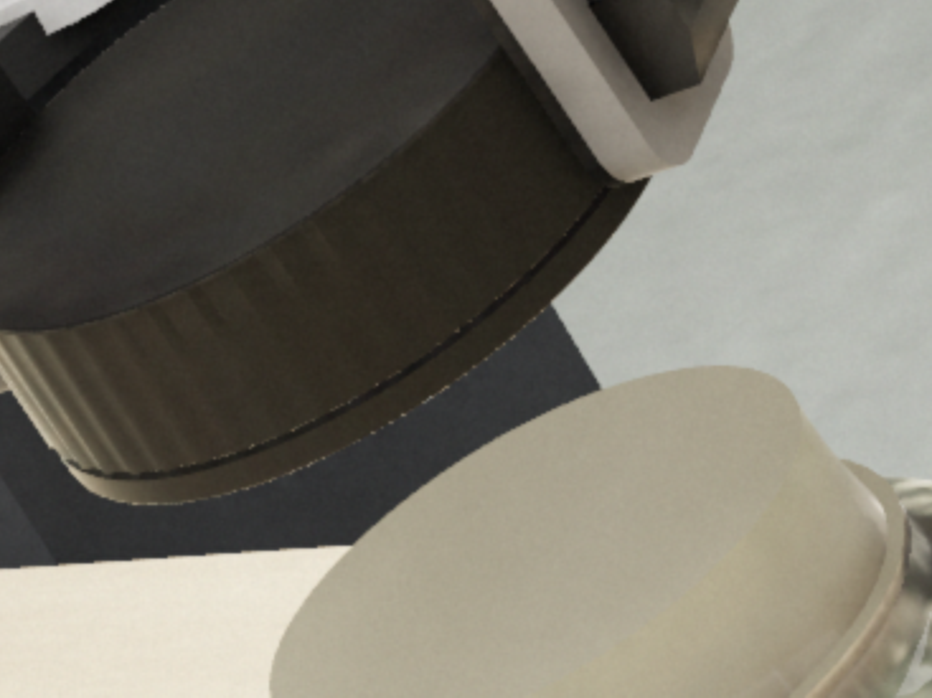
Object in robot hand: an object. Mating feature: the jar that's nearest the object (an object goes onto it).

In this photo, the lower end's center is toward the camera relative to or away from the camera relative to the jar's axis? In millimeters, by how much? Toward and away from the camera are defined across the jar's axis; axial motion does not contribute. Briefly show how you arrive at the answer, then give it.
Lower end at (366, 261), jar at (532, 548)
Gap along the axis ≈ 33.6 mm
Pushed straight on, it lands at (549, 562)
Its miss has a component of 20.3 px toward the camera
Scale that way ≈ 4.39 px/mm
Offset = 20.3 / 4.39 = 4.6 mm
Final answer: toward, 4.6 mm

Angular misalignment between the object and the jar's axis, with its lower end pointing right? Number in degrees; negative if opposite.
3

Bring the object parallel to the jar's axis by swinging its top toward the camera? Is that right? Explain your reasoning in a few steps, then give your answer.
If it were straight, the object would be seen about 70° from end-on
It's seen about 67° from end-on
Its top leans 70 - 67 = 3° toward the camera, so its lower end points away from the camera
Final answer: no

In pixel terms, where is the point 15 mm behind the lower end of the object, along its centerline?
(275, 131)

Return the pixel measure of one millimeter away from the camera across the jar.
4.4

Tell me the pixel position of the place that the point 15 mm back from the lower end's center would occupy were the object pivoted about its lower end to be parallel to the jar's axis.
(282, 122)

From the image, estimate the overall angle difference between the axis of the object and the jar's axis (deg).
5 deg
